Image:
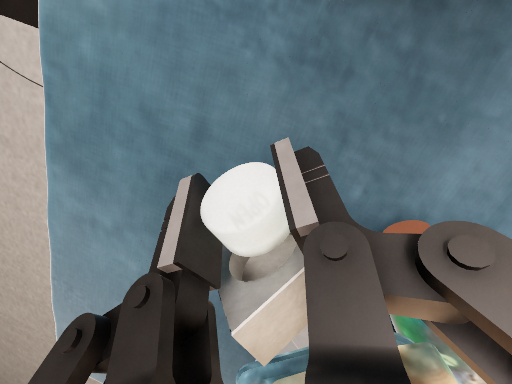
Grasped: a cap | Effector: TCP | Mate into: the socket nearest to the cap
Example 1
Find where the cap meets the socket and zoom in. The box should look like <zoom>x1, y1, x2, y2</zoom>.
<zoom>200, 180, 360, 340</zoom>
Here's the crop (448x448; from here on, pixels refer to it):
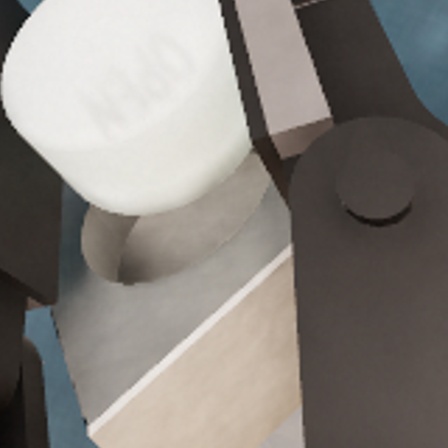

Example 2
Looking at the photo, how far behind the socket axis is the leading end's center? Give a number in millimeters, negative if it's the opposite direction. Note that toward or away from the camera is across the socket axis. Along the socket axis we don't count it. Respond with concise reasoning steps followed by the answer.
Leading end at (159, 110), socket at (174, 185)
Gap along the axis ≈ 10.9 mm
Pushed straight in, it lands at (199, 165)
Its miss has a component of 1.2 px away from the viewer
Scale that way ≈ 3.99 px/mm
Offset = 1.2 / 3.99 = 0.3 mm
=> 0.3

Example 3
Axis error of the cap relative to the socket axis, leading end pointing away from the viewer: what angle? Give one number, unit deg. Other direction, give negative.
20

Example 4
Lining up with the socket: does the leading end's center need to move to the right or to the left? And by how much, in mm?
left, 4.6 mm

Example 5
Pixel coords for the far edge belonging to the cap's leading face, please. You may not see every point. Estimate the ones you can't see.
(115, 52)

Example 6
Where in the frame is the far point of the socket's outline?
(144, 140)

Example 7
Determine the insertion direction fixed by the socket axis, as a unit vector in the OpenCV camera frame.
[0.52, 0.77, 0.36]

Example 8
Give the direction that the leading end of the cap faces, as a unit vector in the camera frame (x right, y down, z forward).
[0.40, 0.64, 0.66]
